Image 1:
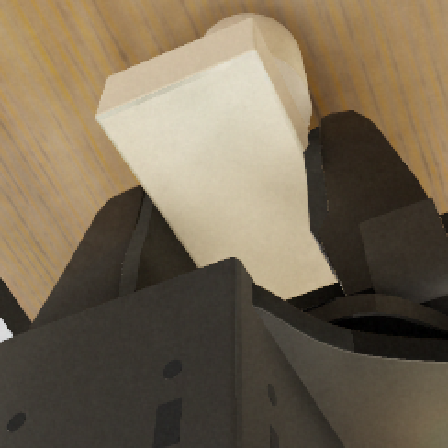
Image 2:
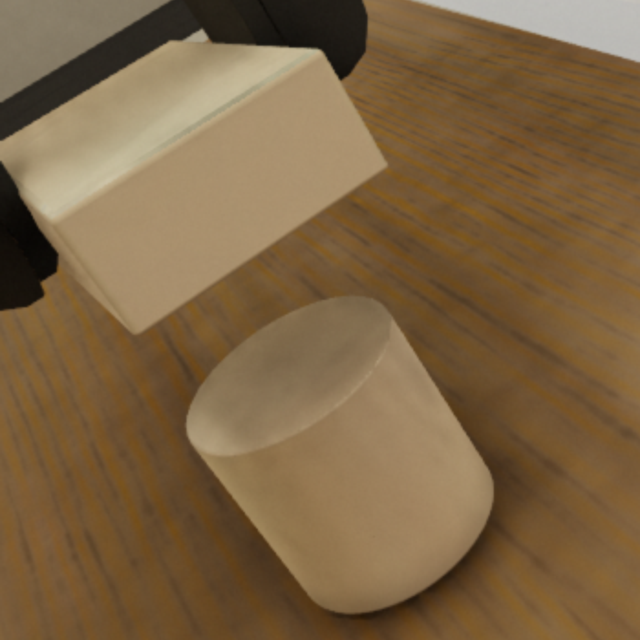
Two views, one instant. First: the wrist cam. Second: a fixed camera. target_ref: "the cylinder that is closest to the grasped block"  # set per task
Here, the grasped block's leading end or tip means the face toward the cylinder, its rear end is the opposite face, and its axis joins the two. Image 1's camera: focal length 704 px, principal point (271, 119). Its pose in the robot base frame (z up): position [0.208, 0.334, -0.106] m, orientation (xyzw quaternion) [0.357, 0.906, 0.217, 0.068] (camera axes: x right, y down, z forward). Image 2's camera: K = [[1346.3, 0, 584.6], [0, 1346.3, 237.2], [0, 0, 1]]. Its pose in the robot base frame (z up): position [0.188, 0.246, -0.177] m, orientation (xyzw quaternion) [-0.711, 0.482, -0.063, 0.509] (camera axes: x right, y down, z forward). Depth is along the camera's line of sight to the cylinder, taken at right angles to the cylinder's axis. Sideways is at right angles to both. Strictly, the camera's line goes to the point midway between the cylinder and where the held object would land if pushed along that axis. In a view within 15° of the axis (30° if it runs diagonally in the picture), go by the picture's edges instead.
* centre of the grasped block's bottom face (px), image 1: (246, 168)
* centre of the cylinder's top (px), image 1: (250, 111)
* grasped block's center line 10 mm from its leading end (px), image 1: (247, 198)
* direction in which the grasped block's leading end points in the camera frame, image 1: [-0.05, -0.52, 0.85]
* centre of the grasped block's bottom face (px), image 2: (192, 211)
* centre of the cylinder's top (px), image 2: (286, 369)
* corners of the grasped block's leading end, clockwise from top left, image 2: (39, 246), (229, 125), (391, 167), (137, 340)
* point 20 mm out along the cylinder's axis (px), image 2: (202, 245)
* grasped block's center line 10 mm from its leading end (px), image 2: (145, 140)
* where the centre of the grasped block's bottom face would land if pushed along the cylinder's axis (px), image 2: (292, 360)
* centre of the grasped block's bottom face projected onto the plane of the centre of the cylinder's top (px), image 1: (246, 117)
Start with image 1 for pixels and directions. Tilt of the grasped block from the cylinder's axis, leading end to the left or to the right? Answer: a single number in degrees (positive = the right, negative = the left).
-1
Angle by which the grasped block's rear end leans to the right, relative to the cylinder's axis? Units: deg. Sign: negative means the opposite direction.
1
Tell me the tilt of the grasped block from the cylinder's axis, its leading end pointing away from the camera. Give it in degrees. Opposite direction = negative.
-5
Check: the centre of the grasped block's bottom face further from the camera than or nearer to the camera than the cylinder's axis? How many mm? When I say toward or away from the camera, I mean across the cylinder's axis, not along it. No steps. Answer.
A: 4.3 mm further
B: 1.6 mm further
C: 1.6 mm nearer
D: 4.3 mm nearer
B
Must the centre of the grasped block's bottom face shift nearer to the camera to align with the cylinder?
yes
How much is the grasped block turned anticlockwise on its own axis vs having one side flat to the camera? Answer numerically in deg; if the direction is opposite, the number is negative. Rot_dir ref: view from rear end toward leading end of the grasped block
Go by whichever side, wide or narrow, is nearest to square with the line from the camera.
23
